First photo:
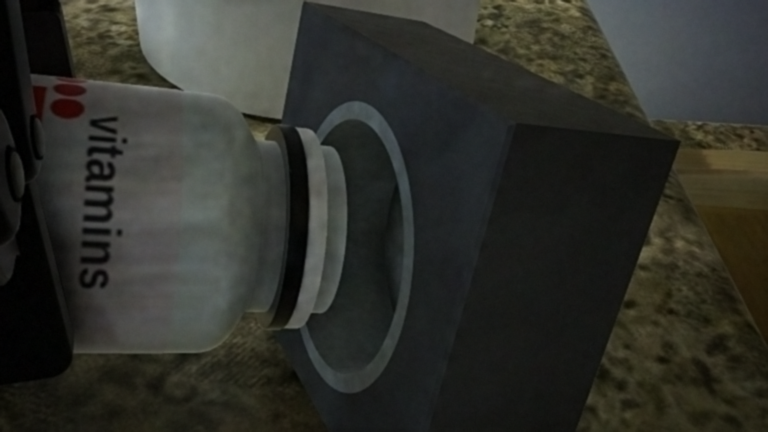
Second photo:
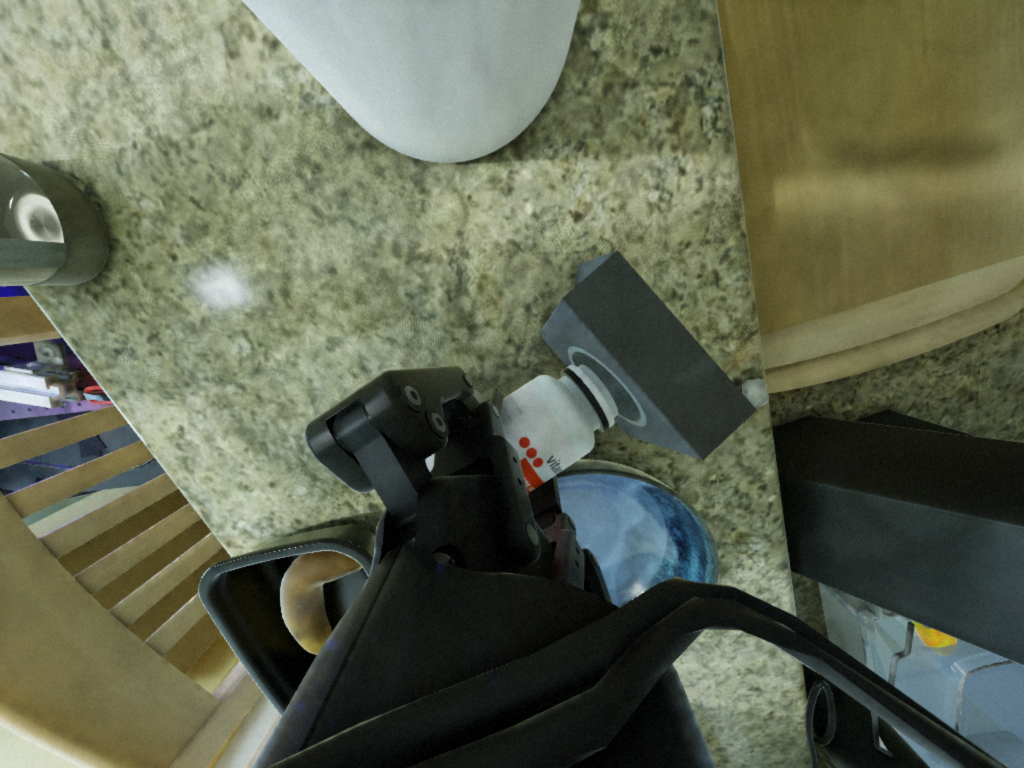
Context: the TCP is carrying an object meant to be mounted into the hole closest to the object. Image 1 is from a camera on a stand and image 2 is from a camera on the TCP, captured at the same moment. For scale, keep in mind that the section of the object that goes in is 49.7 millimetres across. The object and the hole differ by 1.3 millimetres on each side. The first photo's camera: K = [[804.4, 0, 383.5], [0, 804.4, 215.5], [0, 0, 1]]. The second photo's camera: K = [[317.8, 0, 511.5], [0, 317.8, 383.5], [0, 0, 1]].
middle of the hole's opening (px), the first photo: [342, 245]
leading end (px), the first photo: [322, 229]
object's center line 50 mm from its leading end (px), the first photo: [59, 214]
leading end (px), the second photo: [598, 390]
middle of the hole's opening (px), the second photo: [604, 386]
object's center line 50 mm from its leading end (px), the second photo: [523, 439]
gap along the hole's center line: 5 mm
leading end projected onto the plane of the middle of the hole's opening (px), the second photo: [604, 384]
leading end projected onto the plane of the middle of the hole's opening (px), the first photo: [343, 230]

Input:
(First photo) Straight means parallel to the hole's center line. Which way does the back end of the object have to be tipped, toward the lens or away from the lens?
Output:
Toward the lens

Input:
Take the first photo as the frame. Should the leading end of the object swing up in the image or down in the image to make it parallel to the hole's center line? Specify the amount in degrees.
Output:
up, 1°

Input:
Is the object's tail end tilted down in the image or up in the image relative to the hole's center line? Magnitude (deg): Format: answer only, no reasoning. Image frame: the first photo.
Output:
up, 1°

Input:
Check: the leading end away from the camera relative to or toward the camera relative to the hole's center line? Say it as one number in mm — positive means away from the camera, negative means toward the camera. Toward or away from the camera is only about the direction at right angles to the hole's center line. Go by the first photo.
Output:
0

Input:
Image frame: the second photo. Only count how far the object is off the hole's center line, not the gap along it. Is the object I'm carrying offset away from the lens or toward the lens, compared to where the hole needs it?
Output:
It's offset toward the lens.

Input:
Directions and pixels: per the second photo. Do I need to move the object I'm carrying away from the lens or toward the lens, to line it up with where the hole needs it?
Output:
I need to move it away from the lens.

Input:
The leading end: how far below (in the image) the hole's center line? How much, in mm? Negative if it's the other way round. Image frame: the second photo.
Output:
-1

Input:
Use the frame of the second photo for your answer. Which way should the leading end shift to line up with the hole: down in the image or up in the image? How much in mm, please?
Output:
down, 1 mm

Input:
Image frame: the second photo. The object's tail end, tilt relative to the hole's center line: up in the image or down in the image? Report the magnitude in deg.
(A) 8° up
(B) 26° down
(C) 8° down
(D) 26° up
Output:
A

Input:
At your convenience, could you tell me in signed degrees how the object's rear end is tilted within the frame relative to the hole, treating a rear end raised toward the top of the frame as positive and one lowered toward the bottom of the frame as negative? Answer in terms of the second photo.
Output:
+8°
